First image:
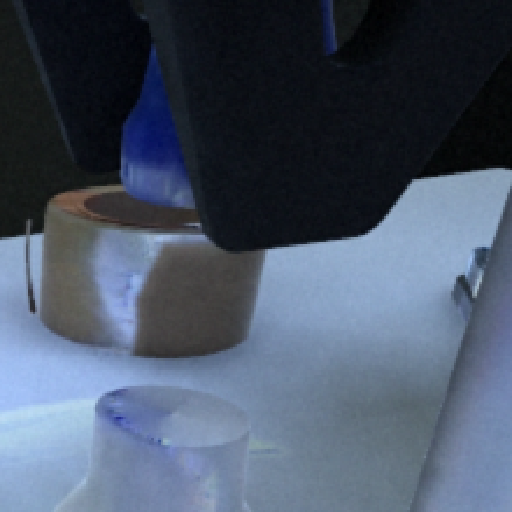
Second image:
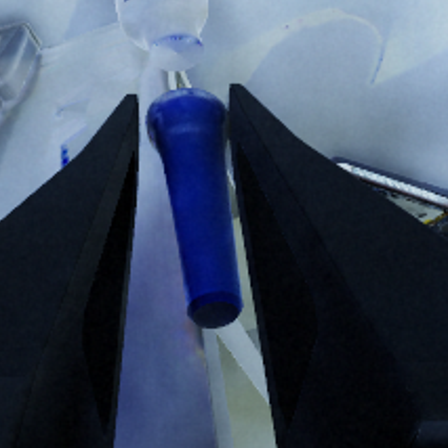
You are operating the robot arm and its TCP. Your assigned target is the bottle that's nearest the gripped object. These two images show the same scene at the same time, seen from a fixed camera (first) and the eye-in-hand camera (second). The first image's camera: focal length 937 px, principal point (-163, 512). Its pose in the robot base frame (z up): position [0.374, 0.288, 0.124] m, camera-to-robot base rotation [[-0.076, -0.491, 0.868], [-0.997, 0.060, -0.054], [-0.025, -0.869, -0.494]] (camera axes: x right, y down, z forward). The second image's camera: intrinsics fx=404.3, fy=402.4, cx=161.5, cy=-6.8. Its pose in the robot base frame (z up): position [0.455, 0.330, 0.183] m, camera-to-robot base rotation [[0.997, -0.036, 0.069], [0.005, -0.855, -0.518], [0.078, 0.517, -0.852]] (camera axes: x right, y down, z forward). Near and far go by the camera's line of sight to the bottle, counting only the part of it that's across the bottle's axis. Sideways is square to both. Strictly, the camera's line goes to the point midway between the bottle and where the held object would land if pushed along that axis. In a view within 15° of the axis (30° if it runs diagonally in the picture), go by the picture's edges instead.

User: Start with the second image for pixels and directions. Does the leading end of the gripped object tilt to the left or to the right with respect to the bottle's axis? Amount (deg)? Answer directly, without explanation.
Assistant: 0 degrees
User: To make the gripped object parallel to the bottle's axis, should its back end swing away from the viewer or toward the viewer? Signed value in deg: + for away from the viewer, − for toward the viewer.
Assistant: 7
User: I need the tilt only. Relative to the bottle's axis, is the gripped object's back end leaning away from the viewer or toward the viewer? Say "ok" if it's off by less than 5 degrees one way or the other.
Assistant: Toward
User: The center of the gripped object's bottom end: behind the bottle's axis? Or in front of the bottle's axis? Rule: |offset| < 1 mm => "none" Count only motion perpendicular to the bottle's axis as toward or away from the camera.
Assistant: Behind
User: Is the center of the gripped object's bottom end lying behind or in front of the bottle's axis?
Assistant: Behind
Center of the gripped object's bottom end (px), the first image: (229, 178)
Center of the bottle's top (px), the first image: (170, 412)
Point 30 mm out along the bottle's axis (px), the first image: (217, 129)
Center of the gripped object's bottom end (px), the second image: (186, 117)
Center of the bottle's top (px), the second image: (176, 52)
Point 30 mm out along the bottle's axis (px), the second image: (189, 125)
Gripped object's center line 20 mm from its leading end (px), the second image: (195, 177)
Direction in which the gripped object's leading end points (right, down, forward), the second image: [-0.05, -0.42, 0.91]
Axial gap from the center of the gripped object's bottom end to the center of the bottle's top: 25.4 mm
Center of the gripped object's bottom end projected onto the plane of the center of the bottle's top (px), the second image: (176, 57)
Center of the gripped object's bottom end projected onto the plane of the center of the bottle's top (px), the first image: (189, 412)
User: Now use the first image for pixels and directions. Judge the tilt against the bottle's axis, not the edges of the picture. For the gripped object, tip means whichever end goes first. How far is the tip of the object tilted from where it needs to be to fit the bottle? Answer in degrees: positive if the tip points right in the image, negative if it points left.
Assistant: +5°
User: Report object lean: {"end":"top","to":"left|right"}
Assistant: {"end":"top","to":"left"}
